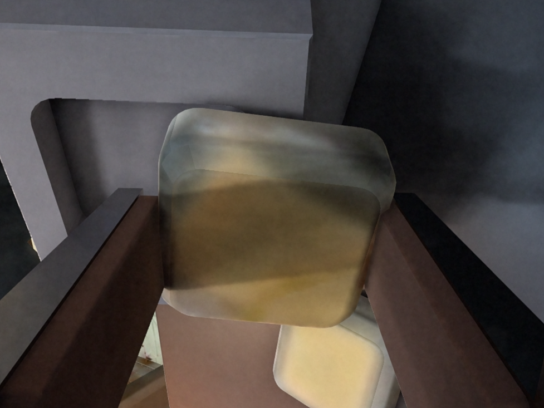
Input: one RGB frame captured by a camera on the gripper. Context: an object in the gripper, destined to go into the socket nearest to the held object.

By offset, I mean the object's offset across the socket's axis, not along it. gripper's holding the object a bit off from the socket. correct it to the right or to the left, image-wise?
to the left
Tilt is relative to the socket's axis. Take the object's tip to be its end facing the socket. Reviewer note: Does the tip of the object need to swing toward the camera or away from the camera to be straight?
The tip needs to swing 5.8° toward the camera.
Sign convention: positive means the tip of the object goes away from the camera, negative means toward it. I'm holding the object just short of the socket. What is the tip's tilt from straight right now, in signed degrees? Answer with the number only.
5.8
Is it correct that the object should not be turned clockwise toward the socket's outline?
Yes
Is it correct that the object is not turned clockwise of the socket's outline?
No
